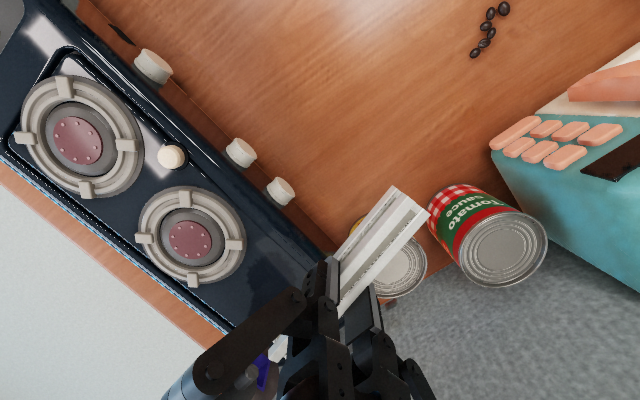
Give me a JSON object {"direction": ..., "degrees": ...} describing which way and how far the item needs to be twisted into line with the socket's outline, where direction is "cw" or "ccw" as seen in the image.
{"direction": "cw", "degrees": 11}

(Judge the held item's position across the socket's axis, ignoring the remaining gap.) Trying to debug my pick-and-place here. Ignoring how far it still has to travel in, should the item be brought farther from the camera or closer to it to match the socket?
Farther

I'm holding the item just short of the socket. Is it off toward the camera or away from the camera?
It's off toward the camera.

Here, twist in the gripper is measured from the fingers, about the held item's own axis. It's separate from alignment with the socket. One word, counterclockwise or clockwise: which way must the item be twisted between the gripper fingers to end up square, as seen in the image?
clockwise

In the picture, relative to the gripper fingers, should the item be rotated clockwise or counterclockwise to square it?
It should be rotated clockwise.

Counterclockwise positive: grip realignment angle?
-8°

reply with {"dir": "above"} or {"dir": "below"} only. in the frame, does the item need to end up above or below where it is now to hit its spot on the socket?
{"dir": "above"}

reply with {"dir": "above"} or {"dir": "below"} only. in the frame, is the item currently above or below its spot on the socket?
{"dir": "below"}

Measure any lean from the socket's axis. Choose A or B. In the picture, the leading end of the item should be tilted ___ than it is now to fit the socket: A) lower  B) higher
B

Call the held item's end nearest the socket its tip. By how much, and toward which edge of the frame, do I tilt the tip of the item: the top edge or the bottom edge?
11° toward the top edge

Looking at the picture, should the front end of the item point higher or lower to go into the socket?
higher
